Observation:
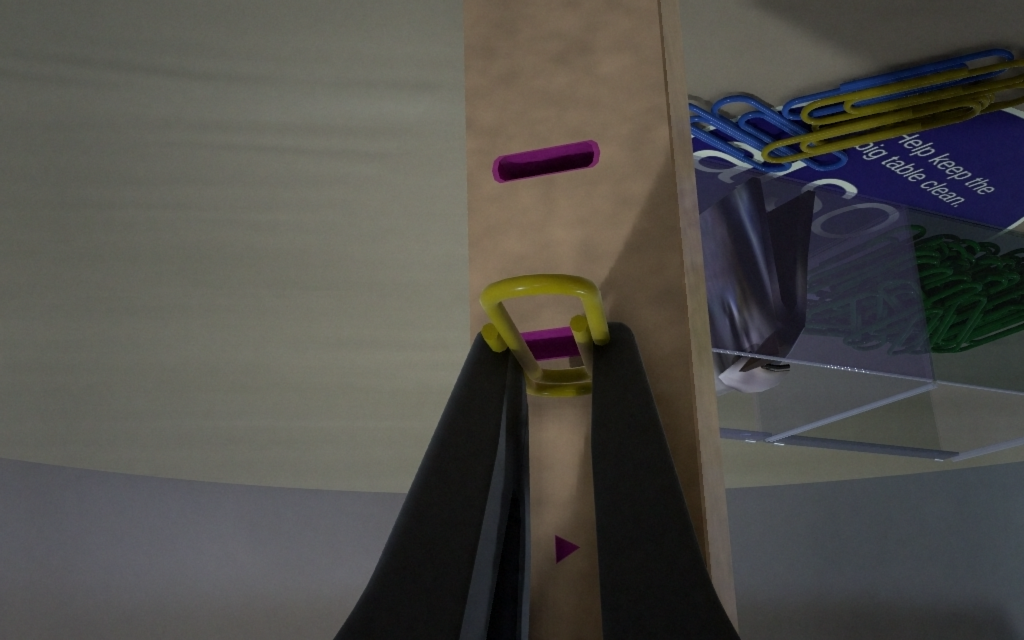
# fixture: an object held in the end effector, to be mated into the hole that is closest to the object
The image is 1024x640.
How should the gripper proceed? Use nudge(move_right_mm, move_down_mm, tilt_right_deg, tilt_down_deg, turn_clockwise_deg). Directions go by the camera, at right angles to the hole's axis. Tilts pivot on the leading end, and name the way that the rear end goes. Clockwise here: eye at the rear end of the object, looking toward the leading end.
nudge(-2.8, -6.6, -10, -6, 0)
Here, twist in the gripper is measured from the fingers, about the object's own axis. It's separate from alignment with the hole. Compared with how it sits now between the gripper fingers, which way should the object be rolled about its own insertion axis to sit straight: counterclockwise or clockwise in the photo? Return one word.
clockwise
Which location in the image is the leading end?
(573, 390)
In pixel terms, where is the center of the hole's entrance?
(553, 343)
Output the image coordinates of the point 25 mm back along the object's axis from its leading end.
(553, 349)
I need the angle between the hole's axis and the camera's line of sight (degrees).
23
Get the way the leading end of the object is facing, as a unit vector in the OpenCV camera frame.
[0.13, 0.22, 0.97]
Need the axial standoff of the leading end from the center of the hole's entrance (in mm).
1.9
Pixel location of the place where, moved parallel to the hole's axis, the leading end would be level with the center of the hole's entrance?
(577, 394)
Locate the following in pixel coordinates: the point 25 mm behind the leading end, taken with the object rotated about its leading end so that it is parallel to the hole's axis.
(507, 326)
